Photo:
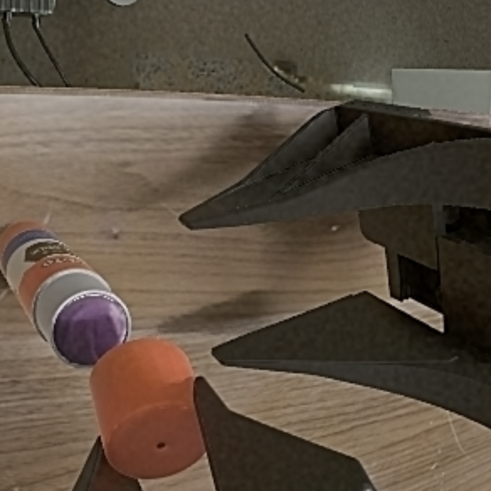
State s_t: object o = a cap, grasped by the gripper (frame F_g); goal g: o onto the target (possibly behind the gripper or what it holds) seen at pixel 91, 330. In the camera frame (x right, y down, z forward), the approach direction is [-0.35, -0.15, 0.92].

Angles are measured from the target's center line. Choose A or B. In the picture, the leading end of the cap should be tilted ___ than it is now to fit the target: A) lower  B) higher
A

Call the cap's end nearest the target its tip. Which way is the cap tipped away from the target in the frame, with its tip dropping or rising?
rising

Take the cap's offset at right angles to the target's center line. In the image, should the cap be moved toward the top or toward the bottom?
Top

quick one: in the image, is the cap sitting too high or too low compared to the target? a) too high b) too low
b

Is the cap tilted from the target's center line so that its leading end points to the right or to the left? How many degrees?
8 degrees right

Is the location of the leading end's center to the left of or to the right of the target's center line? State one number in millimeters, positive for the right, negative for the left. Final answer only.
6

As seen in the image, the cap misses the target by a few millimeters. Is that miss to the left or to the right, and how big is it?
To the right, 6 mm
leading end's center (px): (140, 378)
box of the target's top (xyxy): [49, 290, 131, 369]
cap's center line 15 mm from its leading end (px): (152, 417)
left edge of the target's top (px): (49, 335)
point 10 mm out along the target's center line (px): (101, 343)
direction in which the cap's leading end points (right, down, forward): [-0.20, -0.42, 0.89]
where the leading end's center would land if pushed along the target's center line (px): (112, 346)
